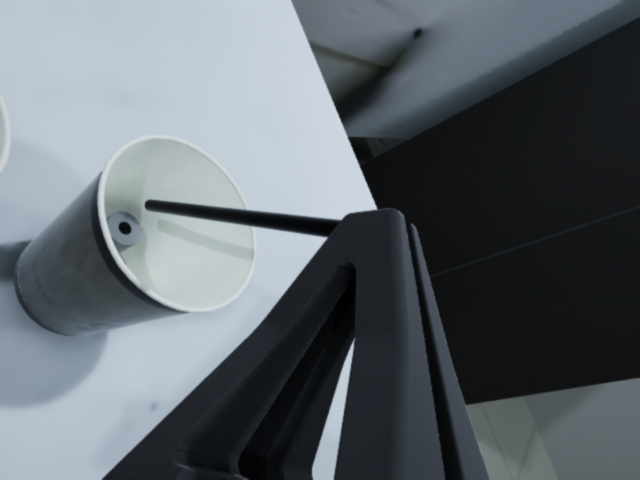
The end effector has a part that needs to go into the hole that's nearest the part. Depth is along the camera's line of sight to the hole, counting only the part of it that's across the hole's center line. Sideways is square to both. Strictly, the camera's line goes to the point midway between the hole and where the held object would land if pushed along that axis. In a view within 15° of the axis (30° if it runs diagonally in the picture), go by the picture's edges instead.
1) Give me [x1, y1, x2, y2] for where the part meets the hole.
[80, 110, 220, 250]
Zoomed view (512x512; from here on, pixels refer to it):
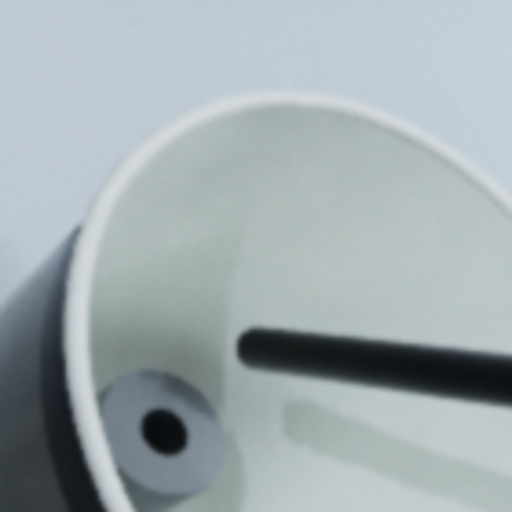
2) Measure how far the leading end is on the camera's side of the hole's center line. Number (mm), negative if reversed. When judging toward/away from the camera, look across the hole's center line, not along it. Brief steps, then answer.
Leading end at (257, 348), hole at (164, 432)
Gap along the axis ≈ 28.9 mm
Pushed straight in, it lands at (122, 441)
Its miss has a component of 38.8 px toward the camera
Scale that way ≈ 6.99 px/mm
Offset = 38.8 / 6.99 = 5.6 mm
So: 5.6
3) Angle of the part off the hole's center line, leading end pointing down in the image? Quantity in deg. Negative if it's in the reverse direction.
-17
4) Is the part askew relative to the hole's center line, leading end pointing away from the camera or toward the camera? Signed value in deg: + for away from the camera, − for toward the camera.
22
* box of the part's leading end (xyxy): [236, 326, 278, 370]
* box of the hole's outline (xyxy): [140, 408, 188, 455]
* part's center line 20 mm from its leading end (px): (343, 359)
